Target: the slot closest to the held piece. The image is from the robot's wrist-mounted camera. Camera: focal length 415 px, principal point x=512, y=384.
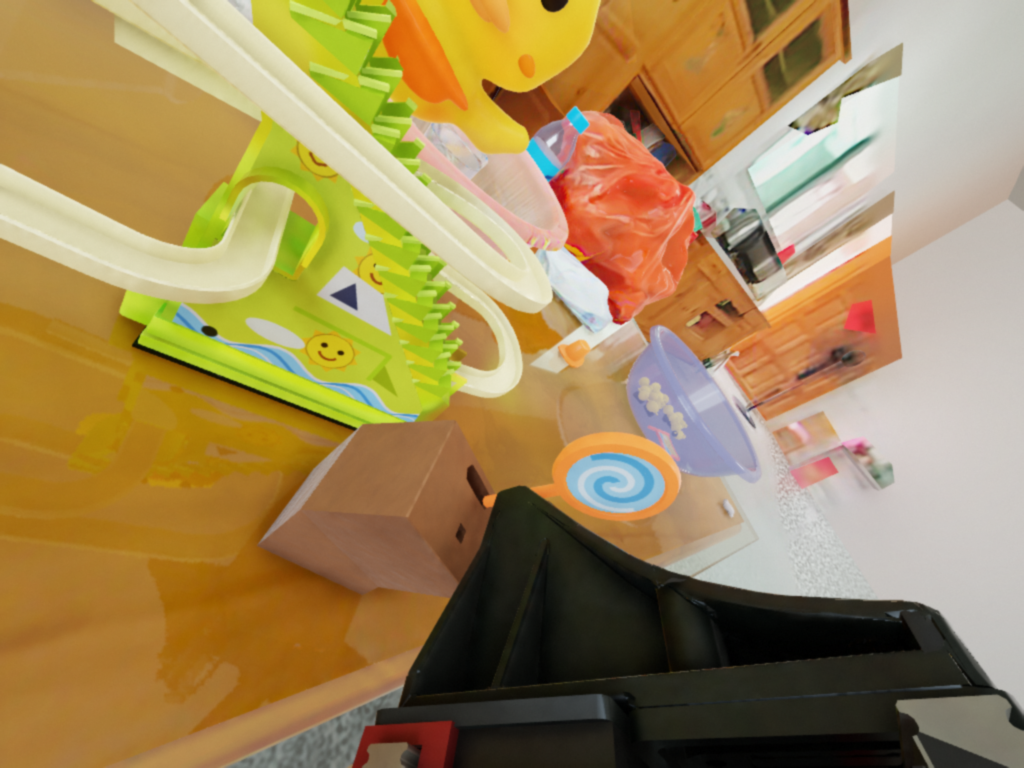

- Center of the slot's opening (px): x=478, y=487
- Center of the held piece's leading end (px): x=484, y=502
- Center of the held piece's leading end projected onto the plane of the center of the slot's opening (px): x=478, y=501

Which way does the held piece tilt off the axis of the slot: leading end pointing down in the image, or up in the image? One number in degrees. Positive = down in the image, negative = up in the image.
10

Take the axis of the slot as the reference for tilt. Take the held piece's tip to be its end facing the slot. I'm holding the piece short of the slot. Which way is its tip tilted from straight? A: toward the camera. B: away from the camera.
B
